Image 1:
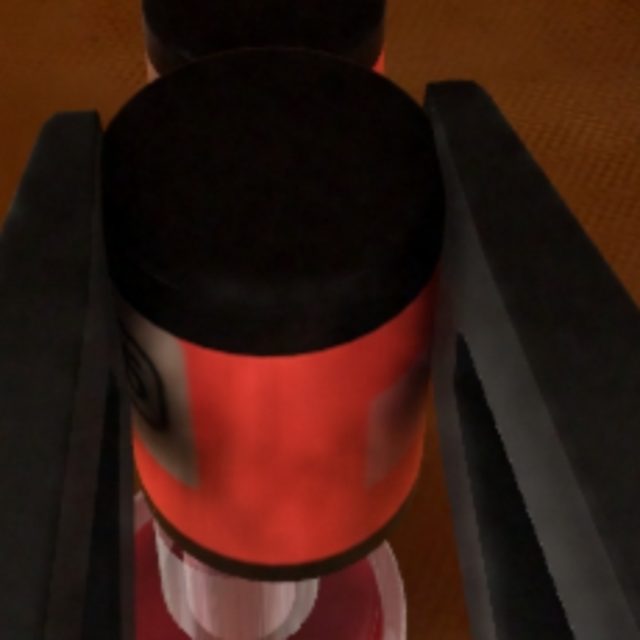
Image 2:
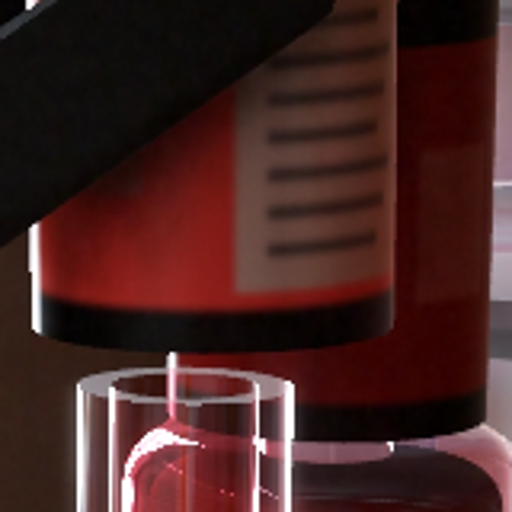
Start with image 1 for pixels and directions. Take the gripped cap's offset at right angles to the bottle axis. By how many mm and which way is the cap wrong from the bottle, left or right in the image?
3.4 mm right
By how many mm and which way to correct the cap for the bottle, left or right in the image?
3.4 mm left
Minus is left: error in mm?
3.4 mm
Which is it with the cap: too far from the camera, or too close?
Too far from the camera, 1.5 mm.
